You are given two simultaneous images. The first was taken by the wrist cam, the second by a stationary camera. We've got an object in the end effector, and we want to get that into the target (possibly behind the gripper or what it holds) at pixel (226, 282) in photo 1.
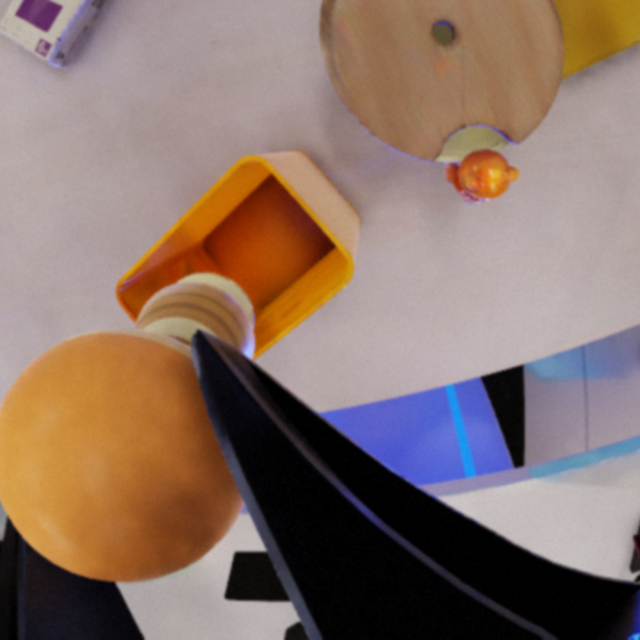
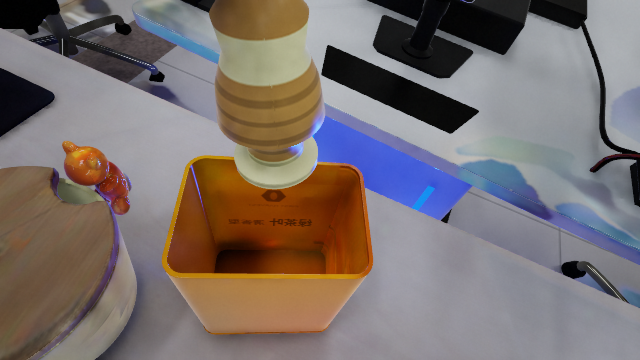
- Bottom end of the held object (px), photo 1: x=207, y=318
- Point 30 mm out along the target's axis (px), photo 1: x=201, y=306
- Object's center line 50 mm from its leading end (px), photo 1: x=167, y=382
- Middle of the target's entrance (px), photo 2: x=275, y=212
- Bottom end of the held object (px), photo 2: x=277, y=156
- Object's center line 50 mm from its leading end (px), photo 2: x=260, y=19
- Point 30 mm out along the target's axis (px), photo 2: x=278, y=172
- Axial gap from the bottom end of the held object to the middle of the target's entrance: 34.6 mm
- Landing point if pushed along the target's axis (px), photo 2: x=274, y=204
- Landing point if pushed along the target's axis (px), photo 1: x=234, y=289

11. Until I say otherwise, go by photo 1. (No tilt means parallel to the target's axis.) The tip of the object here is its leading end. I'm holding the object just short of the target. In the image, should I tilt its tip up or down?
Up

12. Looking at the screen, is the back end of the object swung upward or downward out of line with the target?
upward

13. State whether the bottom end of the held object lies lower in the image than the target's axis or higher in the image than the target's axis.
Lower

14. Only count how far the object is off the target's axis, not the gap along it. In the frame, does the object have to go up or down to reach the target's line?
It has to go up in the frame.

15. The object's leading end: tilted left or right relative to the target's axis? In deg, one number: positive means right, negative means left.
-7.4

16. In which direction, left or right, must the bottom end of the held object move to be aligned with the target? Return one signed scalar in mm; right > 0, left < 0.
-3.3
